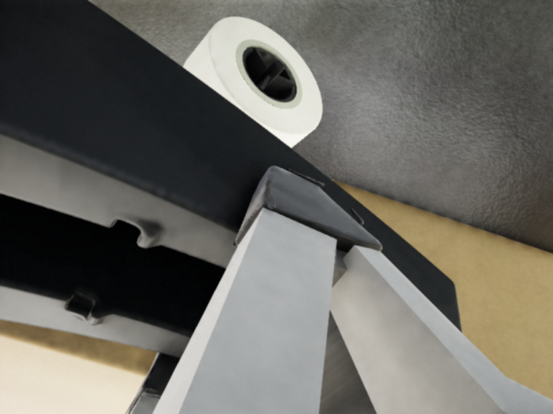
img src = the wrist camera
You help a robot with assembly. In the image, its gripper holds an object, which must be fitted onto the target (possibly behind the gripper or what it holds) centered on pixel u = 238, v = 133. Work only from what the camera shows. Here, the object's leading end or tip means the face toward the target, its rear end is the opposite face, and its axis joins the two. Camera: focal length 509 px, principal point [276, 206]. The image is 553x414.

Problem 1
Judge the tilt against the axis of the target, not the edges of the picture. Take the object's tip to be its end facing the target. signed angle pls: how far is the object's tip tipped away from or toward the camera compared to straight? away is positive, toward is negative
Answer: +13°
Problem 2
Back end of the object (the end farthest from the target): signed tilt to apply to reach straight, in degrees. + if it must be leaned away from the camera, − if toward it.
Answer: 13°
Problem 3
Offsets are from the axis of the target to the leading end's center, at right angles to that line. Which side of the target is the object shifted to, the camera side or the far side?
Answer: The camera side, 8.4 mm.
